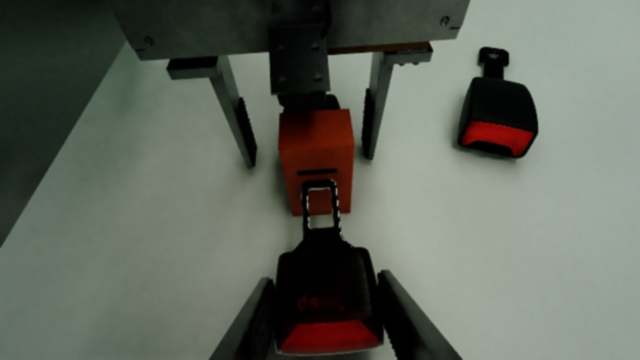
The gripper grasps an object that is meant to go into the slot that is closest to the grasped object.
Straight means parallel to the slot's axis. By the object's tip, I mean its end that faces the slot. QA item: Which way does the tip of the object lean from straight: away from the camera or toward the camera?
The tip leans 12.6° toward the camera.
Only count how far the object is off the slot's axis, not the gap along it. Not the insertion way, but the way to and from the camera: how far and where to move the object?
2 mm farther from the camera
